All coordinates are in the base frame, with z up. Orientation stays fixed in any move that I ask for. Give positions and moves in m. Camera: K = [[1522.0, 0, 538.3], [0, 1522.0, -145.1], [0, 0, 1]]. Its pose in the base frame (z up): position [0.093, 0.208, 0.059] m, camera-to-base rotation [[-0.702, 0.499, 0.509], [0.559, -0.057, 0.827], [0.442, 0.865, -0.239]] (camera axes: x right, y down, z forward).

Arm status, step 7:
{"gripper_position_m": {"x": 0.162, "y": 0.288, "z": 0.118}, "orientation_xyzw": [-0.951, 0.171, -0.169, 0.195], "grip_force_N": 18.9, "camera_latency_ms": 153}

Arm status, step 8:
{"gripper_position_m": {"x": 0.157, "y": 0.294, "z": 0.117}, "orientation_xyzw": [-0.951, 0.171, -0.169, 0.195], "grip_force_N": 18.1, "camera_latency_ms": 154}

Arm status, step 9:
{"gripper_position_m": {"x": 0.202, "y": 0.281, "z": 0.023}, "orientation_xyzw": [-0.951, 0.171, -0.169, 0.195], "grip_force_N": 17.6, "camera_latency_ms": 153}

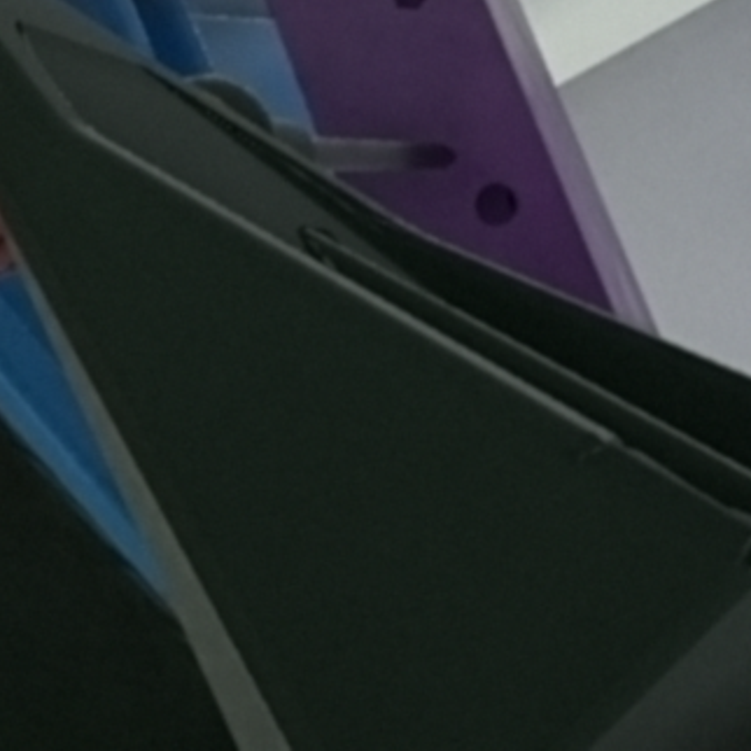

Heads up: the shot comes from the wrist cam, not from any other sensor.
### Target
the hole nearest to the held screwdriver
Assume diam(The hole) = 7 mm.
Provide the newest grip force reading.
17.6 N
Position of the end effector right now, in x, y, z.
{"x": 0.202, "y": 0.281, "z": 0.023}
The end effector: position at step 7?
{"x": 0.162, "y": 0.288, "z": 0.118}
